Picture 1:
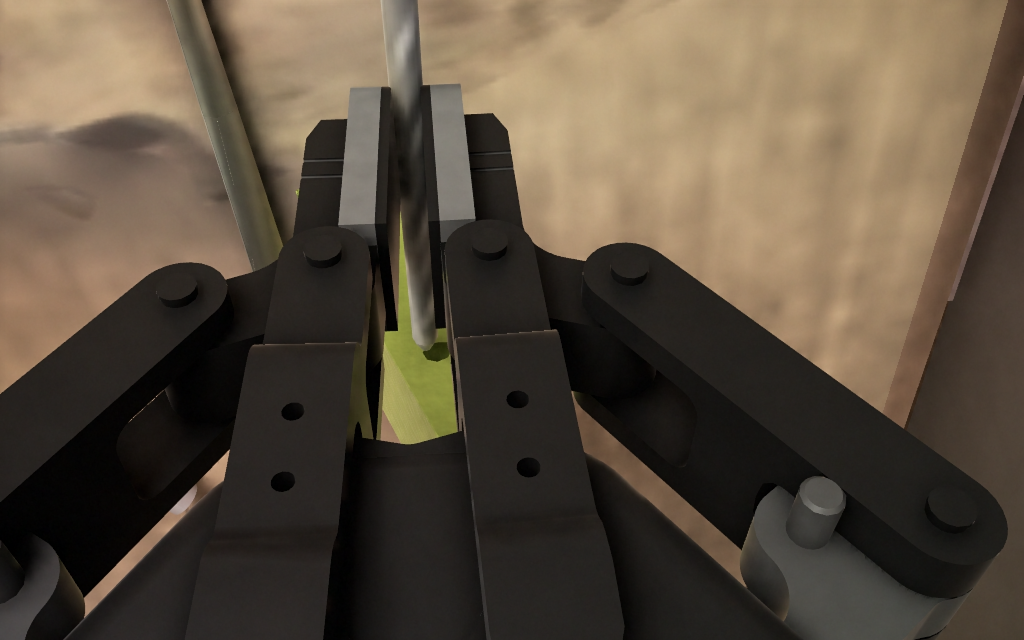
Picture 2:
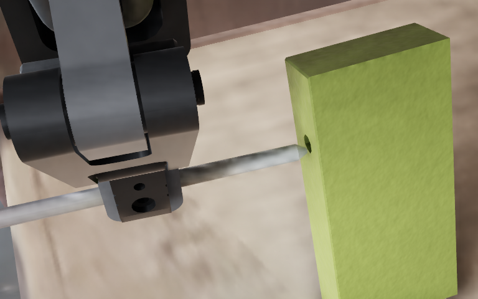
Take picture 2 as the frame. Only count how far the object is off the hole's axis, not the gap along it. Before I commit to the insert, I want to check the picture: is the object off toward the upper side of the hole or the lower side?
It's off toward the lower side in the picture.

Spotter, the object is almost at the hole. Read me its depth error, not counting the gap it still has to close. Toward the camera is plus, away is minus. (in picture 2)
+1 mm

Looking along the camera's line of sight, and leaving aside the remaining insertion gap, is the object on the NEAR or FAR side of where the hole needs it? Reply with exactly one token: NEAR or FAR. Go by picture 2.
NEAR

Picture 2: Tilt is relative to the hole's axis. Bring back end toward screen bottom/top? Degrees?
Toward screen bottom, 4°

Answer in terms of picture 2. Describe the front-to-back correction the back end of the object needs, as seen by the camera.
Leaning toward the camera

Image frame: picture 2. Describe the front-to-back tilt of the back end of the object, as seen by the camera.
Leaning away from the camera
